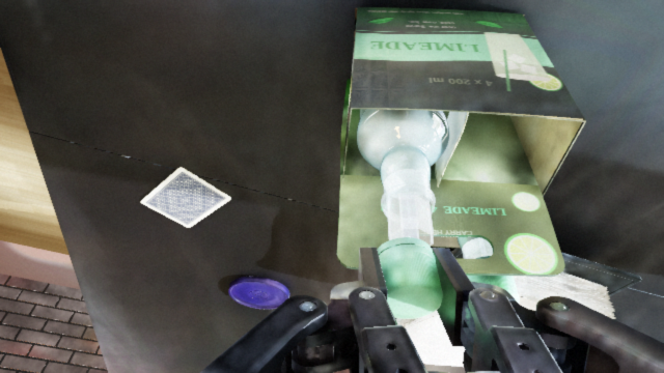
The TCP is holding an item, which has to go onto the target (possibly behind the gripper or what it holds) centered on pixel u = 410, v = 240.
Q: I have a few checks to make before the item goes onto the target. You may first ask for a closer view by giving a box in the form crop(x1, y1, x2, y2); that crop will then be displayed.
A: crop(340, 190, 490, 340)
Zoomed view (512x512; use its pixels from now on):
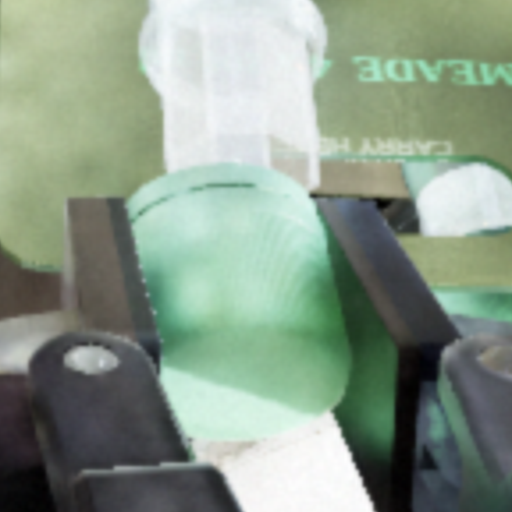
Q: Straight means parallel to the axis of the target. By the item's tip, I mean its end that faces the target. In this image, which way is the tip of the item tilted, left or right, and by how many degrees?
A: Left, 4 degrees
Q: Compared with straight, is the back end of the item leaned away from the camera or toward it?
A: Toward the camera
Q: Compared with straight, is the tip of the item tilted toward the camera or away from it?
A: The tip is tilted 6° away from the camera.
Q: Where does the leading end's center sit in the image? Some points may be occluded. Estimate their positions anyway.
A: (215, 227)
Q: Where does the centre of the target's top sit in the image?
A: (242, 171)
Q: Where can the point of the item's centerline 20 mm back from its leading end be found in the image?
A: (238, 367)
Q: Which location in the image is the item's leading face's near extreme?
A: (208, 161)
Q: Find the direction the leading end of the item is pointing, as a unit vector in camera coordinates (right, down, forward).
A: [0.01, -0.66, 0.75]
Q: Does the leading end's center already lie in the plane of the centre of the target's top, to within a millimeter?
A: No
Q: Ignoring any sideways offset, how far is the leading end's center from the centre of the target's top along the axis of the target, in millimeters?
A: 8.1 mm
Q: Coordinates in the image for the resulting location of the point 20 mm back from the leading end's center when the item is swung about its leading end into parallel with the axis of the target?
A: (225, 377)
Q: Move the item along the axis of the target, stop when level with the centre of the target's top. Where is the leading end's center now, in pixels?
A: (211, 172)
